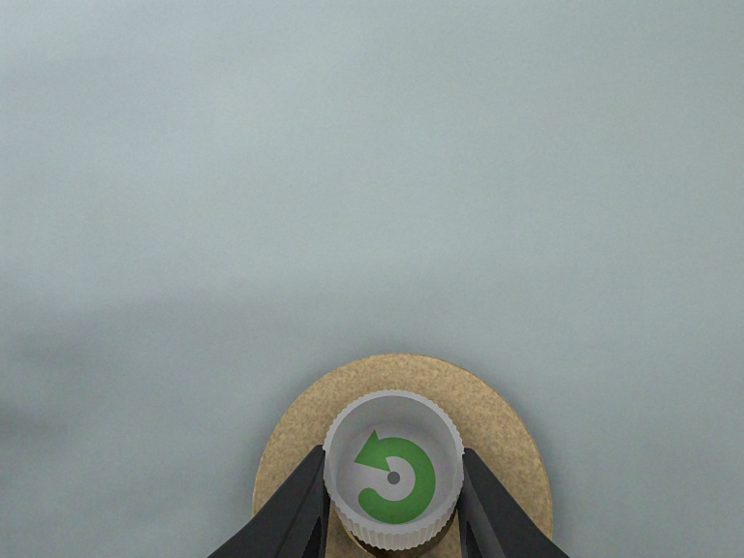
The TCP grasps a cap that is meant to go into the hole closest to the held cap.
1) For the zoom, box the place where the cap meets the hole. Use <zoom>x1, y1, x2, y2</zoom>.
<zoom>270, 298, 530, 558</zoom>
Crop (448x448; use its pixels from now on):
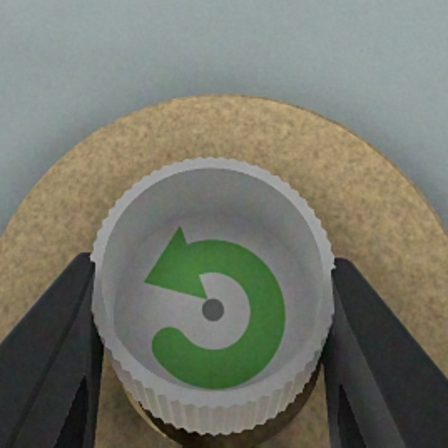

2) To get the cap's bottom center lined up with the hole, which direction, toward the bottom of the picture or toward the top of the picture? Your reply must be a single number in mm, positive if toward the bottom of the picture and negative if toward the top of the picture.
0.3

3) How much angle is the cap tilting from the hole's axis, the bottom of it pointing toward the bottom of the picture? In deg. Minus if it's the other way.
7

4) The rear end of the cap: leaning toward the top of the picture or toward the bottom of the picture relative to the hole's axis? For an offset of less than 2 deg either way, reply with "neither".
up

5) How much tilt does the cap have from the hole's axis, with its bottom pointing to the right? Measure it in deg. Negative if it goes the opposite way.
-5

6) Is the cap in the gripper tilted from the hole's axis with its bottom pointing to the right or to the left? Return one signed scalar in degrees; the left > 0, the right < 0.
5
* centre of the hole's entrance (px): (216, 327)
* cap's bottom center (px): (212, 314)
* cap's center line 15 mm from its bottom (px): (211, 275)
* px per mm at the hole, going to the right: 6.6
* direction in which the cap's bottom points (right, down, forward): [0.04, 0.67, 0.74]

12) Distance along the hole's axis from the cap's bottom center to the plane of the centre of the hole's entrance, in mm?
Can't tell exactly when looking along the axis: roughly 3 to 17 mm. A look from the side would settle it.
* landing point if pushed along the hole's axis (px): (218, 325)
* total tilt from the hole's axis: 9 deg
